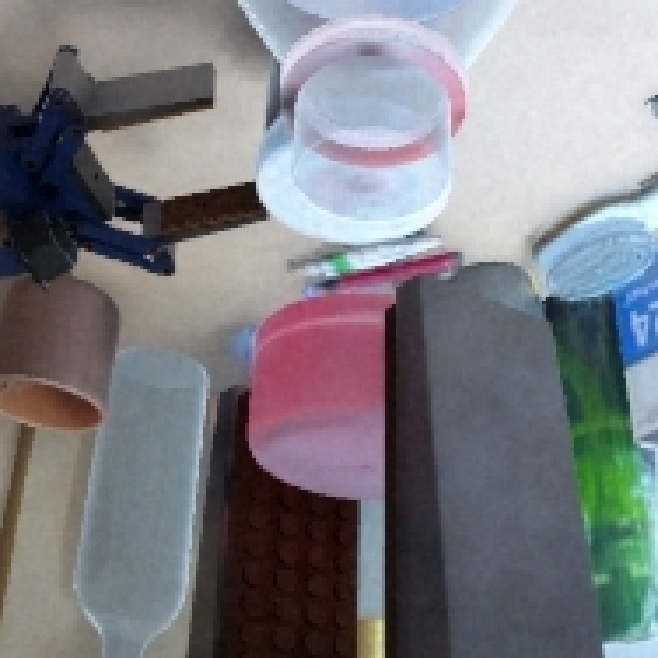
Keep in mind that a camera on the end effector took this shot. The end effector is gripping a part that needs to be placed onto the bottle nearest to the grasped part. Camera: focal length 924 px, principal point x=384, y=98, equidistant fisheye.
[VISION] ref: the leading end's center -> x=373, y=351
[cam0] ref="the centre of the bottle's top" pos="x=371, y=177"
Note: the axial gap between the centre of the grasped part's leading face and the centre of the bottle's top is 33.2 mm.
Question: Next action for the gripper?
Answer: Swing the part's rear end 3° to the right, pivoting on its leading end. Shift the part 1 mm to the left and 4 mm away from the viewer. Then guide it straight on.
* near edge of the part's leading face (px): x=375, y=289
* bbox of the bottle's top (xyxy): [290, 124, 453, 224]
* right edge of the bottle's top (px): x=453, y=179
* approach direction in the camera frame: [0.01, -0.73, 0.68]
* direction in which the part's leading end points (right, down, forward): [0.05, -0.72, 0.69]
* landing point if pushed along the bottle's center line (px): x=376, y=160
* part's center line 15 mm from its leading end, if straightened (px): x=372, y=454
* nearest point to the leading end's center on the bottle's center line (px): x=367, y=365
